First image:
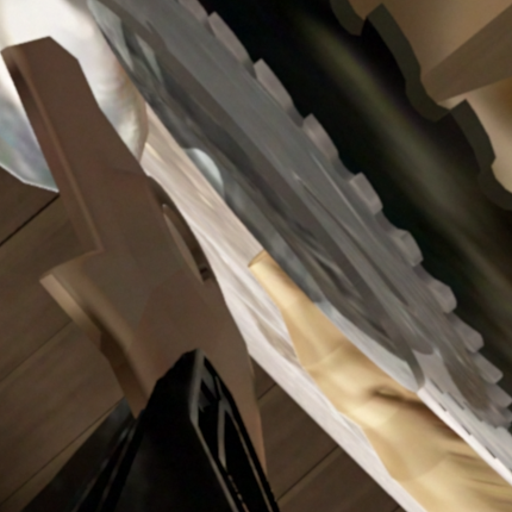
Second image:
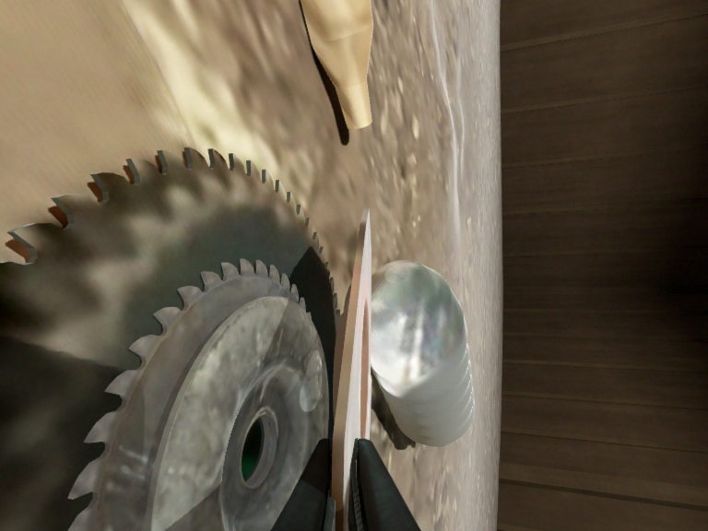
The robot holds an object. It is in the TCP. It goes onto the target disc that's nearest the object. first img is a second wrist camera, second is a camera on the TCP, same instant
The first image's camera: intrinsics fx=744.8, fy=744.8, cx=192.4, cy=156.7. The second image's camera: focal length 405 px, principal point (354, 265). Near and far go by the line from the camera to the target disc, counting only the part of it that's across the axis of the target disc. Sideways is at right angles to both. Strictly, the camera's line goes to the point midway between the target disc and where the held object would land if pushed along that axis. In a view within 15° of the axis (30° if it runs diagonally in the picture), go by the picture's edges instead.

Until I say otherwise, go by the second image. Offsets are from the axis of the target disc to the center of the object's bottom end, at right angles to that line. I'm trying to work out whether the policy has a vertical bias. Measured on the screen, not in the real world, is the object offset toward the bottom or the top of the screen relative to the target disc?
Top

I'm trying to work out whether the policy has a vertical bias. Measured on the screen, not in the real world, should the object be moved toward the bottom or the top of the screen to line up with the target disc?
Bottom

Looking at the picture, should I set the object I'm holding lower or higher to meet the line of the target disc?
lower

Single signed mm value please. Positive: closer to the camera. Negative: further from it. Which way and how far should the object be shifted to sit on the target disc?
15.4

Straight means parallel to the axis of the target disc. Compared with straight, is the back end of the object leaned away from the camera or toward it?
Away from the camera

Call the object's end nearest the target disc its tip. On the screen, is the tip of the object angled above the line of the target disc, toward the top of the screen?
No

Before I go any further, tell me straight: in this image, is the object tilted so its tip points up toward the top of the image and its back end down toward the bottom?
No

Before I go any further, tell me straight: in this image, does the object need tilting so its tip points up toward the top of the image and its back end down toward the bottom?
Yes
